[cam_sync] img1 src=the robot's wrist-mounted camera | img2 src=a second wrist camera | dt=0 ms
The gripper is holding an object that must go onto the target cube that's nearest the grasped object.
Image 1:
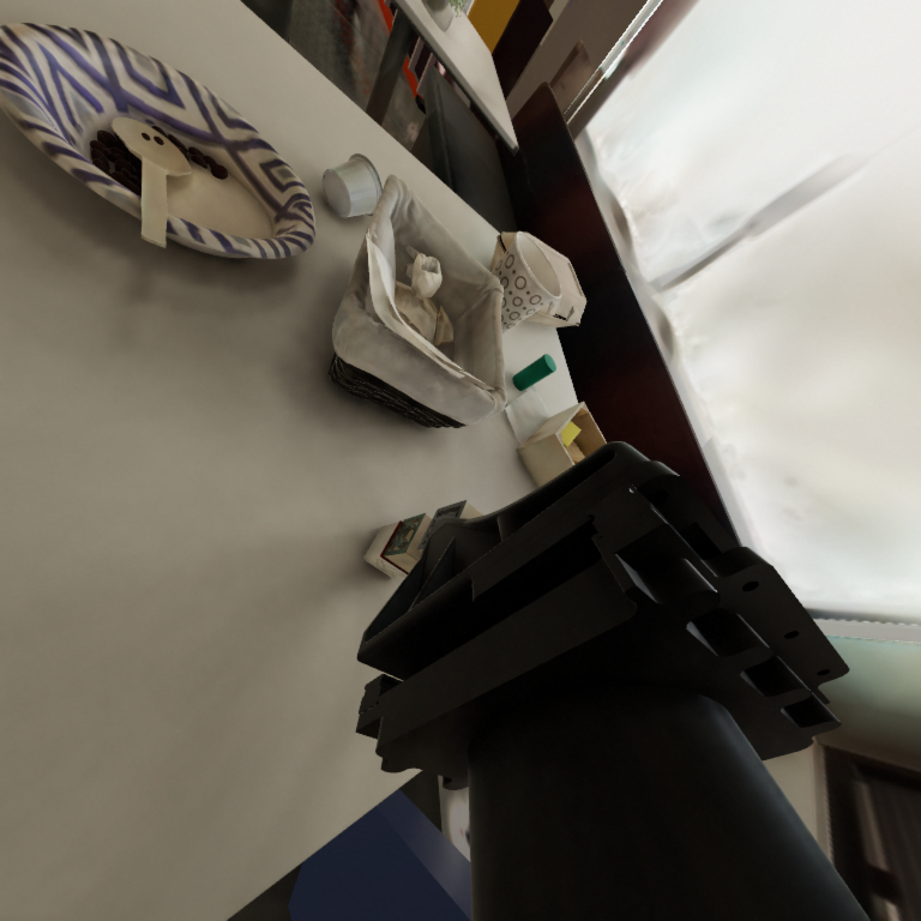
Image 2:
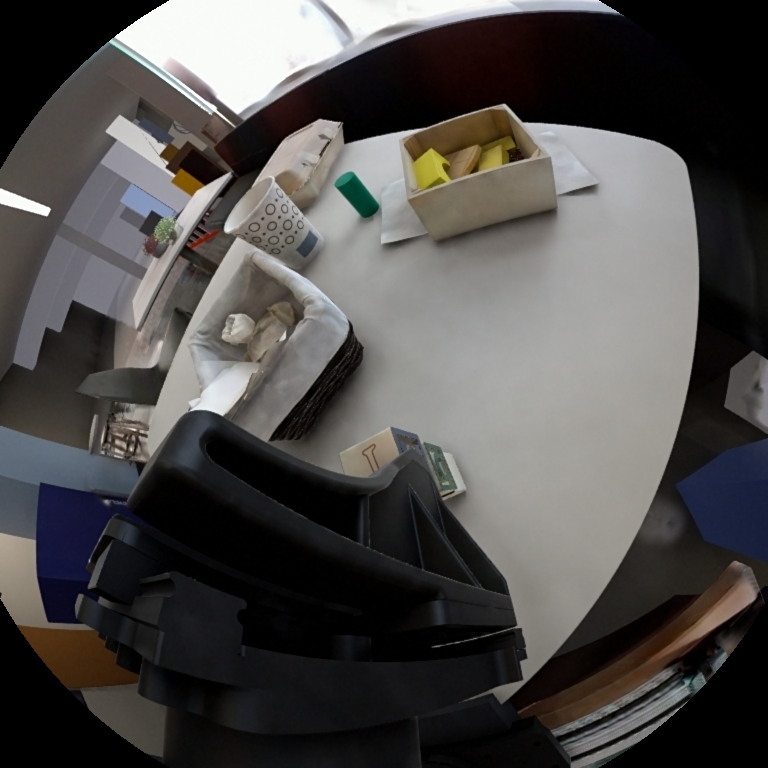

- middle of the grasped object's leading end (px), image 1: [445, 541]
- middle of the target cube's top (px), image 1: [433, 544]
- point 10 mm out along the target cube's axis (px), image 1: [441, 542]
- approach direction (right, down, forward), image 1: [-0.63, 0.31, 0.71]
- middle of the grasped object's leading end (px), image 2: [402, 471]
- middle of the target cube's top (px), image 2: [409, 476]
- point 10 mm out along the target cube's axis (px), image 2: [401, 476]
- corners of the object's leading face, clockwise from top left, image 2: [371, 457], [417, 434], [437, 487], [387, 507]
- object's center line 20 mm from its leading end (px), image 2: [382, 471]
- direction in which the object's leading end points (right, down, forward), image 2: [0.52, 0.26, 0.81]
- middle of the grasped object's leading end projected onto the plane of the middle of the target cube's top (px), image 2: [410, 472]
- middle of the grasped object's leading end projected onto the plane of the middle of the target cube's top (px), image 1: [435, 543]
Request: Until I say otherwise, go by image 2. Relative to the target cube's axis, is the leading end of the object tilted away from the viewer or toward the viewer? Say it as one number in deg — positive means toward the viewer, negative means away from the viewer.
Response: 2
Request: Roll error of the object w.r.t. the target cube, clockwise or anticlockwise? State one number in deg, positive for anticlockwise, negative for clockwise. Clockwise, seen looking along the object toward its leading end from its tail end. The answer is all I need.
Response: -1
